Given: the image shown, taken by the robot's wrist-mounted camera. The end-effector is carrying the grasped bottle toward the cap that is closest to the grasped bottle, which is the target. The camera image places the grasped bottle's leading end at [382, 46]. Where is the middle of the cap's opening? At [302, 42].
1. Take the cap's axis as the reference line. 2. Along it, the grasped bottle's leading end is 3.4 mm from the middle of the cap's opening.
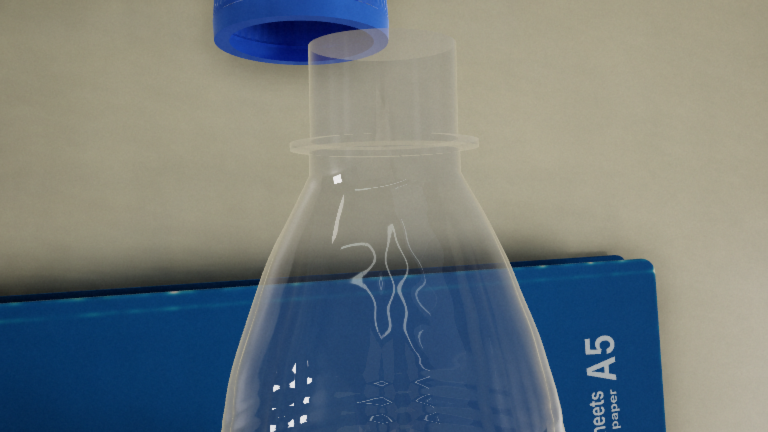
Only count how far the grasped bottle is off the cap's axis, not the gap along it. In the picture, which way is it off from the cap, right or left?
right
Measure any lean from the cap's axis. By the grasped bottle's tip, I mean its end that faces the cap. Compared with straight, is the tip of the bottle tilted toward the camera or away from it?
The tip is tilted 3.5° toward the camera.
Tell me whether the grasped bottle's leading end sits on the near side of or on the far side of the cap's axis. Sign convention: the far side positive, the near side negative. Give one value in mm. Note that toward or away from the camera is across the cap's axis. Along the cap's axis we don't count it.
-9
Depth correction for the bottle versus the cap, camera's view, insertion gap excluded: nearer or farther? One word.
farther
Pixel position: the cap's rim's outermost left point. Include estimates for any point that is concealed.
[229, 43]
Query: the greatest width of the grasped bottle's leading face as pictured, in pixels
148 px
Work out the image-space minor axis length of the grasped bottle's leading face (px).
32 px
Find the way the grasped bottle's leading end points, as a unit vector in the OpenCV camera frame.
[-0.02, -1.00, -0.01]
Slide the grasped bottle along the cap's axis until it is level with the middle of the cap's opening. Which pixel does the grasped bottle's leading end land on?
[381, 26]
